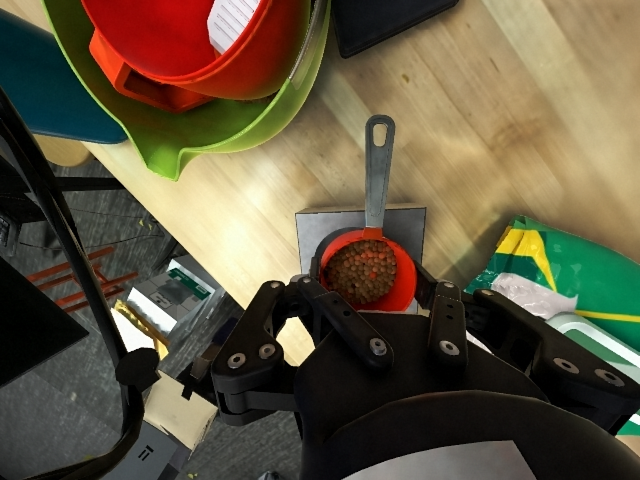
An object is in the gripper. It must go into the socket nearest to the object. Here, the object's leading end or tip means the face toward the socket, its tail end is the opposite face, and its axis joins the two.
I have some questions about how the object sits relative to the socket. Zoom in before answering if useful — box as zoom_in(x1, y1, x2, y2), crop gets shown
zoom_in(280, 120, 450, 290)
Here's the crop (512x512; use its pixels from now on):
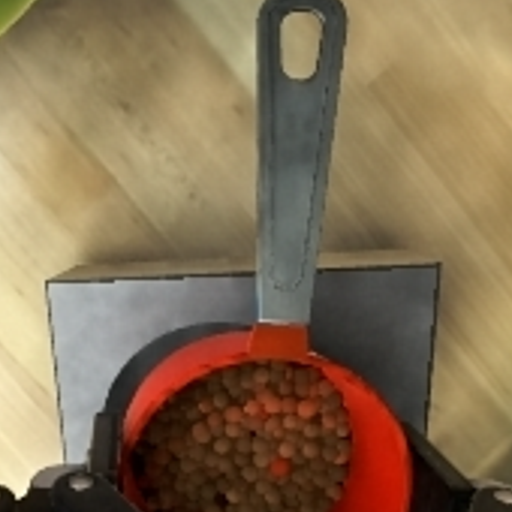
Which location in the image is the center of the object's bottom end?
(238, 447)
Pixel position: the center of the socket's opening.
(219, 439)
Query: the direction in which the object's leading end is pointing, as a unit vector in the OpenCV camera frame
[0.01, -0.20, 0.98]
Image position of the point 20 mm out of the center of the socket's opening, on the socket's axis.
(217, 468)
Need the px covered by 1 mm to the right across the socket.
3.1
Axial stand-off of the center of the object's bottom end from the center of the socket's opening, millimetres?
10.8 mm
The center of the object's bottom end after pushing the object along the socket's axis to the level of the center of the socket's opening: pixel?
(238, 433)
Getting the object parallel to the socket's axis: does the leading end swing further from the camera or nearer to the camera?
Nearer
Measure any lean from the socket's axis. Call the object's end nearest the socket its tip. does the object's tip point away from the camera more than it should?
yes
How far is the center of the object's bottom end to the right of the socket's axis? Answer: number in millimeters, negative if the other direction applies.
6.1
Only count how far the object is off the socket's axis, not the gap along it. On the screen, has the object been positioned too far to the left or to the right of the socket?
It has been positioned too far to the right.
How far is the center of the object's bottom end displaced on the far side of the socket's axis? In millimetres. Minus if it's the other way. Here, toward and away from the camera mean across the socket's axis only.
-2.6
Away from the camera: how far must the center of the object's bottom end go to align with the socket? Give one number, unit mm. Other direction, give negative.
2.6
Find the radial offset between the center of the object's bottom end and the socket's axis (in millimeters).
6.6
